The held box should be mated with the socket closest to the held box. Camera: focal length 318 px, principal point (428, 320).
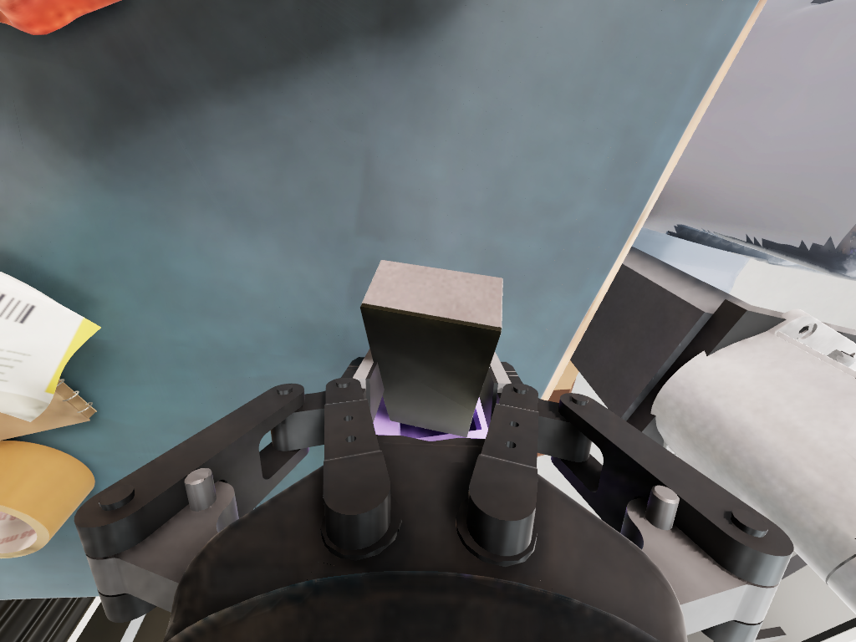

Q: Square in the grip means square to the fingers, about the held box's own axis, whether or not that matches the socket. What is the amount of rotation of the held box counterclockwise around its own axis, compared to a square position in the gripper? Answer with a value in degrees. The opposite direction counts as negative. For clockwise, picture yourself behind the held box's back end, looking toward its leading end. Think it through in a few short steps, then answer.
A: Across its leading end, its midline runs from (395, 402) to (469, 417)
Square in the fingers, that would run from (394, 408) to (470, 411)
So it's rolled about 10° clockwise
Answer: -10
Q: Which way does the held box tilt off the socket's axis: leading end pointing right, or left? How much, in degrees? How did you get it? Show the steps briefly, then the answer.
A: Leading end at (432, 409)
50 mm back along its center line: (433, 372)
If it were straight, that would be at (431, 372)
The difference has a component of 1.8 px right
At about 2.0 px/mm, that's 1.8 / 2.0 = 0.9 mm
Its back end leans asin(0.9 / 50) = 1° that way, so its leading end points left
Answer: Left, 1 degree
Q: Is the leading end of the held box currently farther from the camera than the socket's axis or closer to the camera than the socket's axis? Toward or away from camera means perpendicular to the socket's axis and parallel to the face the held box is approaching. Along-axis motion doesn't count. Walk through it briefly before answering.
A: Leading end at (432, 409), socket at (437, 413)
Gap along the axis ≈ 1.4 mm
Pushed straight in, it lands at (432, 410)
Its miss has a component of 2.7 px farther from the camera
Scale that way ≈ 1.55 px/mm
Offset = 2.7 / 1.55 = 1.7 mm
Answer: Farther
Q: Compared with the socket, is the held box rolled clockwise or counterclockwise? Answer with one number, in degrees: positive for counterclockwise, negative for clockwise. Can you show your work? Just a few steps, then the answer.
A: Across its leading end, its midline runs from (395, 402) to (469, 417)
Matched to the socket, that would run from (394, 414) to (469, 405)
So it's rolled about 20° clockwise
Answer: -20
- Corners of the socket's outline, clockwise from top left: (396, 398), (472, 388), (481, 429), (399, 440)
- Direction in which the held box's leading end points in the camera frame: [0.00, 0.60, 0.80]
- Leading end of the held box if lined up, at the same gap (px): (437, 412)
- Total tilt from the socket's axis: 1 degree
